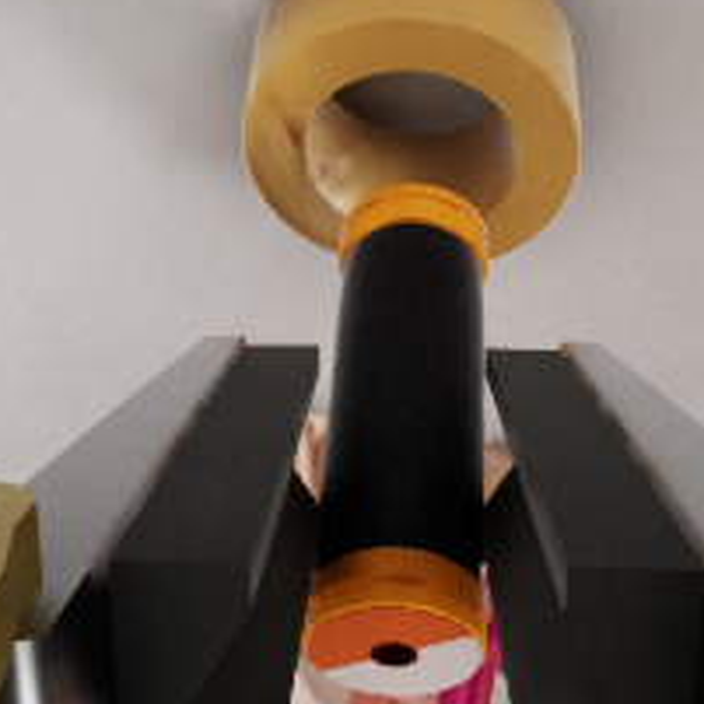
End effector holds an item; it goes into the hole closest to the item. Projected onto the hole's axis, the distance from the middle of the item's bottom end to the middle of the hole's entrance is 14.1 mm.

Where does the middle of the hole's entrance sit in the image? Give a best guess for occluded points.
(412, 155)
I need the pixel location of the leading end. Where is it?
(414, 236)
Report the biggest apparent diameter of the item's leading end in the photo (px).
145 px
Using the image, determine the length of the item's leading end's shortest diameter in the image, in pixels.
106 px
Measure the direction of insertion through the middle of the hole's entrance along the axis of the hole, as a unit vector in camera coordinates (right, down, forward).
[0.07, -0.91, 0.42]
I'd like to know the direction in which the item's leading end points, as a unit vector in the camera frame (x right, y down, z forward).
[0.08, -0.88, 0.48]
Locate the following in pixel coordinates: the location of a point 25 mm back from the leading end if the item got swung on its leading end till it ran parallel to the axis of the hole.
(408, 398)
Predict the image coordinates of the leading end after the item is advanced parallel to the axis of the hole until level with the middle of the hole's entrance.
(417, 158)
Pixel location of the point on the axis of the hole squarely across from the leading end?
(409, 233)
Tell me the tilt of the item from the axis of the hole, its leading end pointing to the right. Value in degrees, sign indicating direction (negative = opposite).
0
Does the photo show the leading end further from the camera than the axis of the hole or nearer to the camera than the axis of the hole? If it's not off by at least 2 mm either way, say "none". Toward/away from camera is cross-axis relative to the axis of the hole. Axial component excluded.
none
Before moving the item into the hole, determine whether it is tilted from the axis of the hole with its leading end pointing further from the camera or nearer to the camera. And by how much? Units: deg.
Further, 4°
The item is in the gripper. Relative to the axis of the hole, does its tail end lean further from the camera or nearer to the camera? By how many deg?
Nearer, 4°
